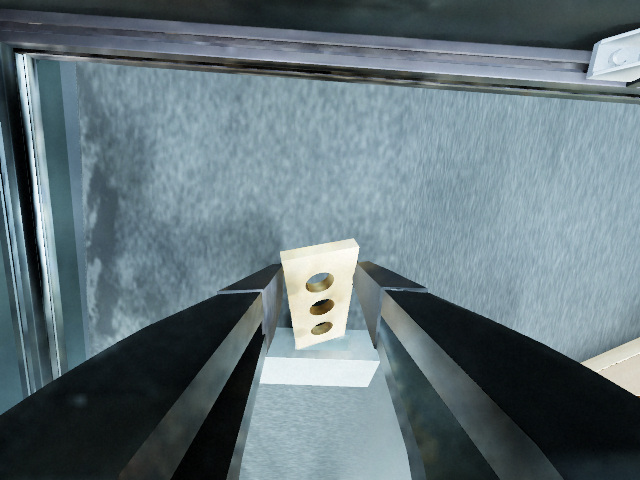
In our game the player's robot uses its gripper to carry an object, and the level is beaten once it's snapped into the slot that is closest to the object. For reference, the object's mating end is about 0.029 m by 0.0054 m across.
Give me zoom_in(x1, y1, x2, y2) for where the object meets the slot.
zoom_in(270, 220, 440, 390)
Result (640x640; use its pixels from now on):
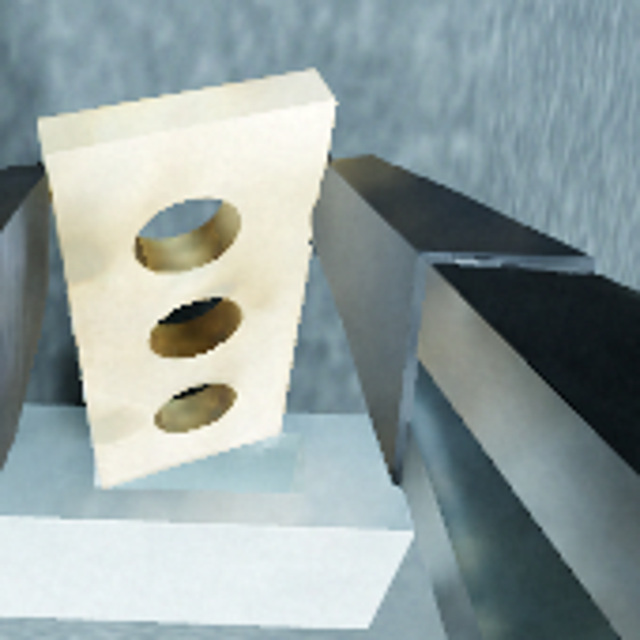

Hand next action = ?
Swing the object's rear end 2° toward the camera, pivoting on its leading end. Roll it 19° clockwise, as seen from its rear end. Shift the object 2 mm right. Then guide it straight in.

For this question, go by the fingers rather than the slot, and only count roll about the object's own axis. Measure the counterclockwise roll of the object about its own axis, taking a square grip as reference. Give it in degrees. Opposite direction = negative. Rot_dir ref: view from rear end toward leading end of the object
17

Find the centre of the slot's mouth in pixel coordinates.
(200, 459)

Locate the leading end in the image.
(187, 444)

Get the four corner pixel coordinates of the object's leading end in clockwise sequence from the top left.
(94, 454), (266, 403), (279, 434), (102, 489)

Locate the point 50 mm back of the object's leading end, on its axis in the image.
(189, 240)

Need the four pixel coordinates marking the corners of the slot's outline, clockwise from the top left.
(100, 426), (302, 433), (306, 493), (93, 486)

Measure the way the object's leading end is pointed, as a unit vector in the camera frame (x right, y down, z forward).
[0.00, 0.76, 0.65]

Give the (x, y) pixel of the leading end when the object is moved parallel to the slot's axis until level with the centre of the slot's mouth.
(187, 459)

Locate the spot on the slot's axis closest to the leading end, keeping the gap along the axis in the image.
(201, 445)
